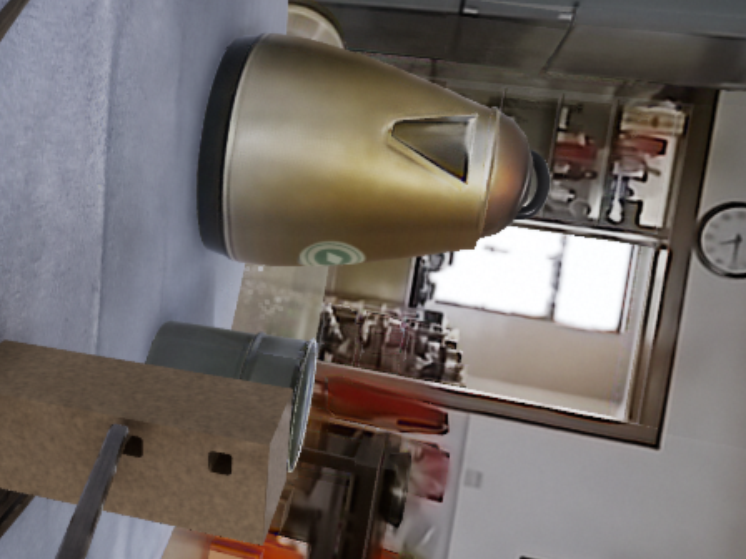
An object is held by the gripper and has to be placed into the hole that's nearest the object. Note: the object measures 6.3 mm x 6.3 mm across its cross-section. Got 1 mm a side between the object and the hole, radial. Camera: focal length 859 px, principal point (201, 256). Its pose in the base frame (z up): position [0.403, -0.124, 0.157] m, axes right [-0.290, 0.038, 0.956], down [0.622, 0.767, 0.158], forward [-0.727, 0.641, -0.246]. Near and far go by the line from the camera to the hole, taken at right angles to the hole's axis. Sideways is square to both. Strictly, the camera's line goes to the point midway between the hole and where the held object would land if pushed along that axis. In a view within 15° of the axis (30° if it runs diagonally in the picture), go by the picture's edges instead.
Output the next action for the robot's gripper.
Tilt the object's tail end 5° left and 19° away from the camera, pivoting on its leading end. Turn it 8° counterclockwise, as seen from its tail end. Shift the object 6.2 mm right and 5.7 mm away from the camera. Then guide it straight in.
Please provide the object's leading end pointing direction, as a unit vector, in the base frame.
[-0.79, 0.56, -0.24]
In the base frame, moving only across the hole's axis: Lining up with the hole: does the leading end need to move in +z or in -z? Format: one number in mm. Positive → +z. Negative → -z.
+2.7
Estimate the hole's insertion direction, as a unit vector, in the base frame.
[-0.94, 0.35, 0.00]
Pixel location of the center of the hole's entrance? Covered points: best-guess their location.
(131, 445)
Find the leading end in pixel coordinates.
(119, 431)
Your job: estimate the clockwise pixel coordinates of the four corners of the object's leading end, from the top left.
(112, 421), (129, 425), (125, 441), (109, 438)
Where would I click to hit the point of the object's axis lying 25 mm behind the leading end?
(109, 456)
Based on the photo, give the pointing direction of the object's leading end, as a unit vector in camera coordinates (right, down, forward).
[0.02, -0.10, 0.99]
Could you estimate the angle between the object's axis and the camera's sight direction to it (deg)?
19
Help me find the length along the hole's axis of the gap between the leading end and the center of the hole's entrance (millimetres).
5.2
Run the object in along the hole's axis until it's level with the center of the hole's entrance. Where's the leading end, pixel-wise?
(124, 424)
